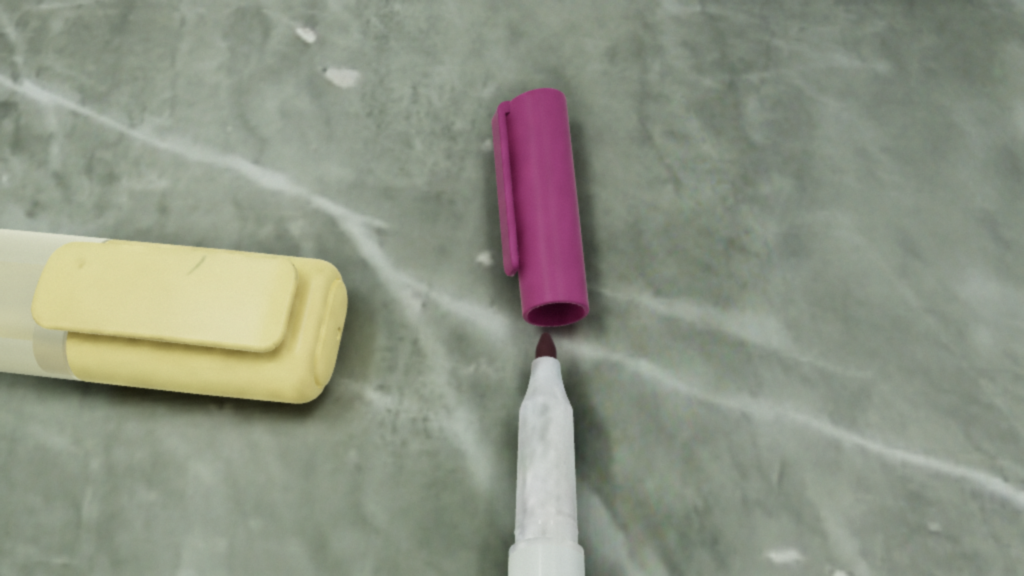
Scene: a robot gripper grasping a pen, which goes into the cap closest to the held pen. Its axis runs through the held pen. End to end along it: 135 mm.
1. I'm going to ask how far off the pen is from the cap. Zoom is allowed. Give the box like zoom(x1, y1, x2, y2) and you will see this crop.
zoom(410, 276, 710, 576)
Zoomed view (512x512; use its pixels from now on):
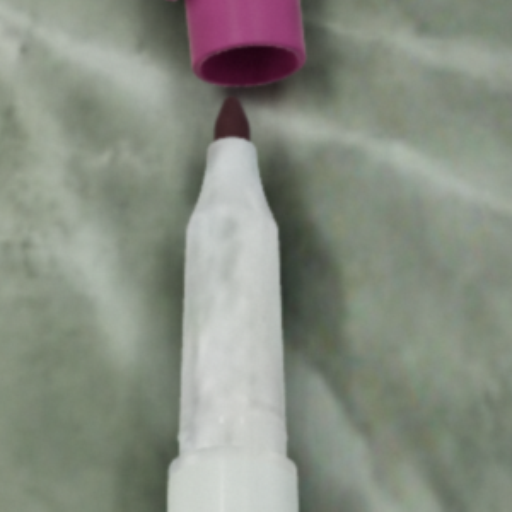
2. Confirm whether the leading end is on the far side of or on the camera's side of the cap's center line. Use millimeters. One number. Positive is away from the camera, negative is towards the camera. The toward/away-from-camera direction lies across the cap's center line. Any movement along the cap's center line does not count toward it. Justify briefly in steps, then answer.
Leading end at [231, 98], cap at [249, 65]
Gap along the axis ≈ 4.5 mm
Pushed straight in, it lands at [227, 53]
Its miss has a component of 14.4 px towards the camera
Scale that way ≈ 4.14 px/mm
Offset = 14.4 / 4.14 = 3.5 mm
=> -3.5
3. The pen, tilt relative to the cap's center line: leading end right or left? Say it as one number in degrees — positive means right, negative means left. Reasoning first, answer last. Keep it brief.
Leading end at [231, 98]
30 mm back along its center line: [232, 408]
If it were straight, that would be at [265, 432]
The difference has a component of 28.8 px left
At about 12.27 px/mm, that's 28.8 / 12.27 = 2.3 mm
Its rear end leans asin(2.3 / 30) = 4° that way, so its leading end points right
=> 4
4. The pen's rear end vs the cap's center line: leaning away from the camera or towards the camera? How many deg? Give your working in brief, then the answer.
If it were straight, the pen would be seen about 69° from end-on
It's seen about 55° from end-on
Its rear end leans 69 - 55 = 14° towards the camera, so its leading end points away from the camera
=> towards, 14°
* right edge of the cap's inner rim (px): [298, 60]
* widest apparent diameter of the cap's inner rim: 98 px
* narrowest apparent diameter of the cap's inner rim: 38 px
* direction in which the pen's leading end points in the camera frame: [0.02, -0.79, 0.61]
